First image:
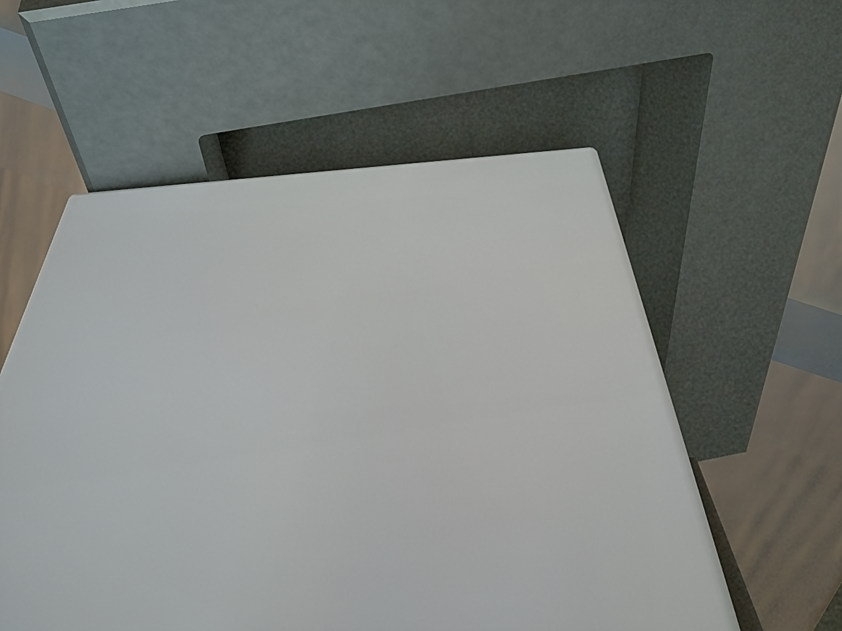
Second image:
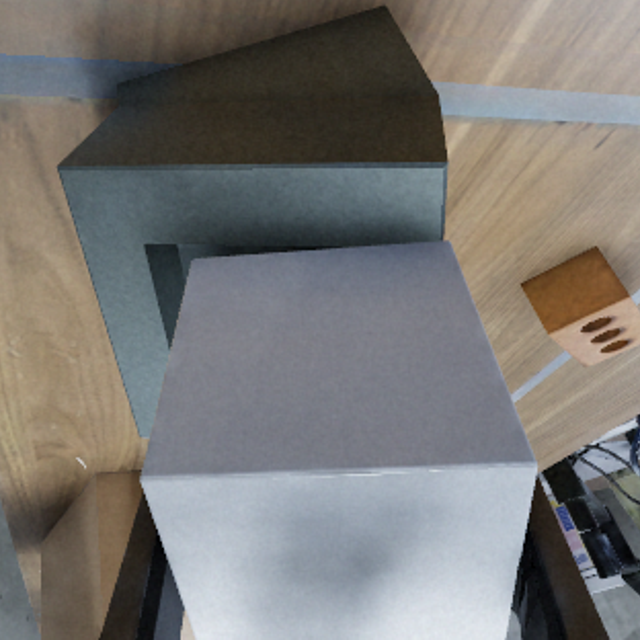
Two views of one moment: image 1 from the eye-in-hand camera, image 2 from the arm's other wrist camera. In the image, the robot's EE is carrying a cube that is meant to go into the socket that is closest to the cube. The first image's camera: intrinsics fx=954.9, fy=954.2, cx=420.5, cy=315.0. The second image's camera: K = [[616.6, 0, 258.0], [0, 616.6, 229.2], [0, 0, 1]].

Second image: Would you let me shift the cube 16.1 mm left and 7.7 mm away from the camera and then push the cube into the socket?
No. Tilt the cube's tail end 8 deg left, pivoting on its leading end. Then make that move, and slide it straight in.
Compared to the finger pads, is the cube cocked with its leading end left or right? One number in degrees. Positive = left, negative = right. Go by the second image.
0
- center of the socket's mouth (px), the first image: (470, 287)
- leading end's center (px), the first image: (363, 352)
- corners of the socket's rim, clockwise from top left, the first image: (196, 136), (714, 51), (661, 392), (288, 464)
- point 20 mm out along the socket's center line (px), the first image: (503, 385)
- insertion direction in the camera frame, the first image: [-0.18, -0.68, 0.71]
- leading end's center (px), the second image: (325, 344)
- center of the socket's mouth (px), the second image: (269, 338)
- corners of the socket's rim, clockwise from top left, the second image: (143, 243), (382, 247), (383, 423), (183, 407)
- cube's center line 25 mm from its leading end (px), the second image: (330, 414)
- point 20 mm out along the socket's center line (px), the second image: (256, 388)
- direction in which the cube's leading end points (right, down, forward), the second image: [0.05, -0.54, 0.84]
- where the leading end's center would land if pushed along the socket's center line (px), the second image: (327, 331)
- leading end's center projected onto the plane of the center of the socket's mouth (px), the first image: (358, 326)
